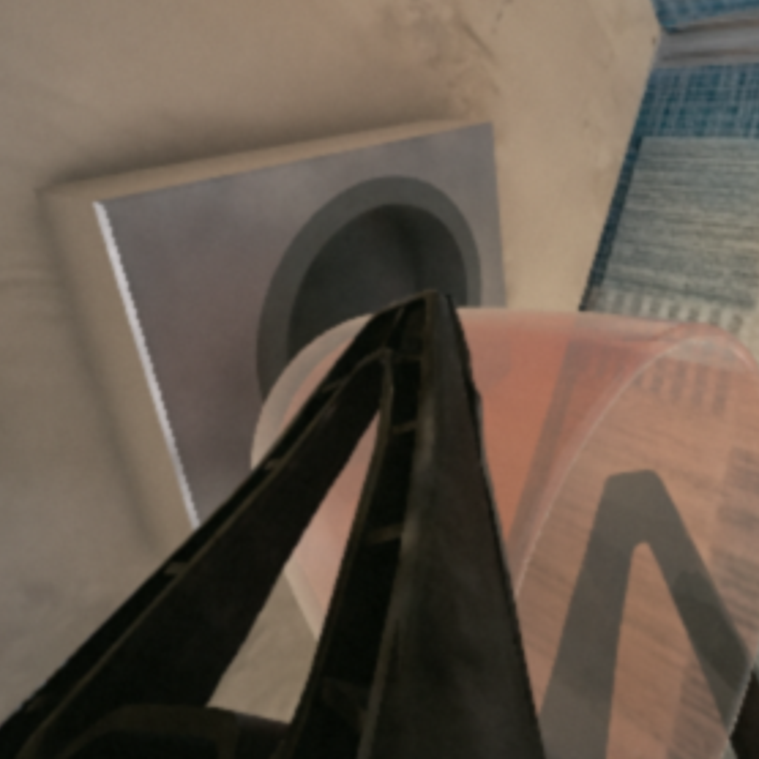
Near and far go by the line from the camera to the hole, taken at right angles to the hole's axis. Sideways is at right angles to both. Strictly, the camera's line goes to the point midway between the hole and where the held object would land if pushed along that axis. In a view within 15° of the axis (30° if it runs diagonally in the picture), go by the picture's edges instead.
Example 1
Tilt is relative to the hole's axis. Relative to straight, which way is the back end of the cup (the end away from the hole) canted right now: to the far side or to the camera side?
Camera side

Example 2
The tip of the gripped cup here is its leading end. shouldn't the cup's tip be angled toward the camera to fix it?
yes

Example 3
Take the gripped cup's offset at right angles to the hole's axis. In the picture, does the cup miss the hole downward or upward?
It misses downward in the picture.

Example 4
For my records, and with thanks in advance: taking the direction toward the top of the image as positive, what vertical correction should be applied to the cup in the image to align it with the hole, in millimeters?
+29.9 mm

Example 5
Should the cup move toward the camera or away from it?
away

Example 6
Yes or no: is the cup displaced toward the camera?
Yes

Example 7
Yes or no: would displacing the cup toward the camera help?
No
